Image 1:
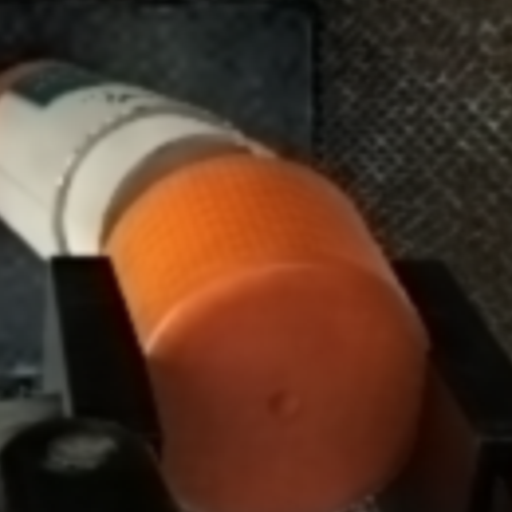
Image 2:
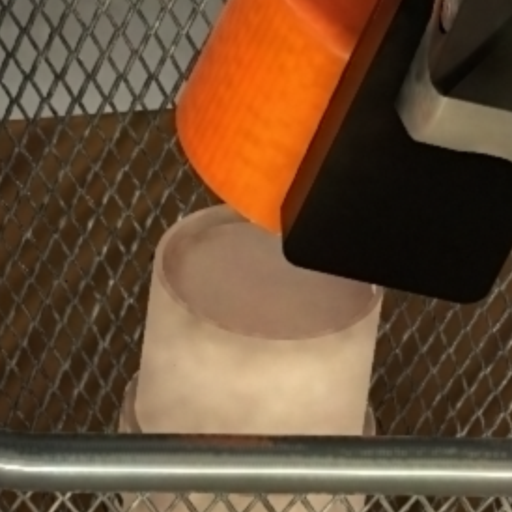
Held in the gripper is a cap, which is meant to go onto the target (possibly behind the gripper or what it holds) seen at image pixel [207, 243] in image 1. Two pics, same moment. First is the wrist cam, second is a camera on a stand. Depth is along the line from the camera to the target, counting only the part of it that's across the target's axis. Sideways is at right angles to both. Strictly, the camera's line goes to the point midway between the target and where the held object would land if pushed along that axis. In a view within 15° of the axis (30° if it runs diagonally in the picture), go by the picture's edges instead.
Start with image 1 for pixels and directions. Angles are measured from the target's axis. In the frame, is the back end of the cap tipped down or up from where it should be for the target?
down

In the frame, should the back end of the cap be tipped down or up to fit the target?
up

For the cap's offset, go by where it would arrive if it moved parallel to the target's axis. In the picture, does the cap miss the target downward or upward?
It misses downward in the picture.
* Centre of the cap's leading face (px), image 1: x=235, y=284
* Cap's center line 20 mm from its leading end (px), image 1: x=273, y=380
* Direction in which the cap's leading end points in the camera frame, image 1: [-0.05, -0.44, 0.90]
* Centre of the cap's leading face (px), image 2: x=303, y=155
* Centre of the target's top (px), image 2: x=269, y=269
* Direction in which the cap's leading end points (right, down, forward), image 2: [-0.39, 0.71, 0.59]
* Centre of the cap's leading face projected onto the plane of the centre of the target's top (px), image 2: x=286, y=278
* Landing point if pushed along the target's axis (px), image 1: x=193, y=258

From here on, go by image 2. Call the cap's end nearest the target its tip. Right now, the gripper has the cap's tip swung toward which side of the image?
Left

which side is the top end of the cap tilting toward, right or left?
right
